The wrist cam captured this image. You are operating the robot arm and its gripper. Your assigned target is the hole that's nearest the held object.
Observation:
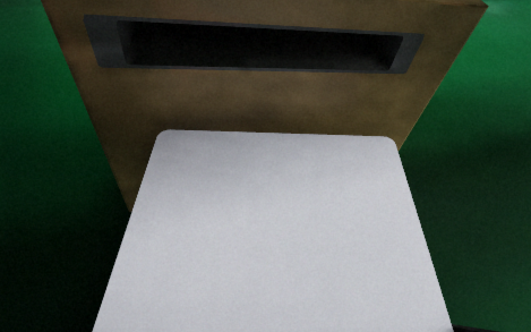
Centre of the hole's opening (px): (273, 49)
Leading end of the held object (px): (278, 142)
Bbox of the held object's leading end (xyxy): [161, 128, 391, 155]
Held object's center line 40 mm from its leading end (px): (278, 282)
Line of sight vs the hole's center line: 32.9 degrees
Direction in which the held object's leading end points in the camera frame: [-0.02, -0.77, 0.63]
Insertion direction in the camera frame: [-0.19, -0.75, 0.63]
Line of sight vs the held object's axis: 48.9 degrees
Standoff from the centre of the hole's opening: 7.4 mm
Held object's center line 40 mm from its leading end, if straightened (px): (310, 278)
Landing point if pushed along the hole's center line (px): (274, 125)
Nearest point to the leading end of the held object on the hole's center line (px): (278, 66)

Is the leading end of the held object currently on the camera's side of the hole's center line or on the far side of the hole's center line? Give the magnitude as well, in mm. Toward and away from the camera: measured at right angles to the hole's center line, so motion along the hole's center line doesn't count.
Far side, 26.0 mm

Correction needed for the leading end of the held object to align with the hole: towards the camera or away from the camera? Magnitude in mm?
Towards, 26.0 mm

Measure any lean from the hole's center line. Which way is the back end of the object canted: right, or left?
It's canted left.

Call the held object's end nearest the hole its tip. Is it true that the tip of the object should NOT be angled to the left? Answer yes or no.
no

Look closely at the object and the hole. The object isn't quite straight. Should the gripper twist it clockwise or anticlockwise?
clockwise

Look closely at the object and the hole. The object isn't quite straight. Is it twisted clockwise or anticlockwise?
anticlockwise
